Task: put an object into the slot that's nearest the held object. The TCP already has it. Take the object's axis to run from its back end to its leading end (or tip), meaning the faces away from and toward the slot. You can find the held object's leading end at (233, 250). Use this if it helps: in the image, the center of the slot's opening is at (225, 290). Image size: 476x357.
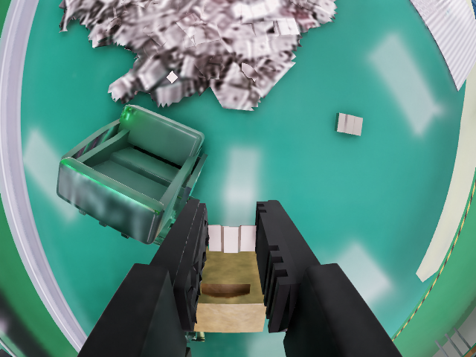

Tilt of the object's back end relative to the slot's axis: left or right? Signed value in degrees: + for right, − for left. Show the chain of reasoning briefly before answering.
Leading end at (233, 250)
10 mm back along its center line: (233, 225)
If it were straight, that would be at (233, 225)
The difference has a component of 0.0 px right
At about 3.11 px/mm, that's 0.0 / 3.11 = 0.0 mm
Its back end leans asin(0.0 / 10) = 0° that way
Final answer: 0
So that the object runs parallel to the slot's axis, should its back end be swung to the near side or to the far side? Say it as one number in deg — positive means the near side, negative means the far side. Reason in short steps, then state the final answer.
If it were straight, the object would be seen about 55° from end-on
It's seen about 54° from end-on
Its back end leans 55 - 54 = 1° to the near side, so its leading end points to the far side
Final answer: -1
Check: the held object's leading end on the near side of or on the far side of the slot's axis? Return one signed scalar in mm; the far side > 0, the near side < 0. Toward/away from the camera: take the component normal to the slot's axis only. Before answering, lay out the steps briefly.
Leading end at (233, 250), slot at (225, 290)
Gap along the axis ≈ 28.4 mm
Pushed straight in, it lands at (232, 303)
Its miss has a component of 12.9 px to the near side
Scale that way ≈ 1.64 px/mm
Offset = 12.9 / 1.64 = 7.9 mm
Final answer: -7.9
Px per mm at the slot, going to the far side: 1.6
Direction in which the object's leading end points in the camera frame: [-0.02, 0.96, 0.28]
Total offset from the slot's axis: 8.4 mm
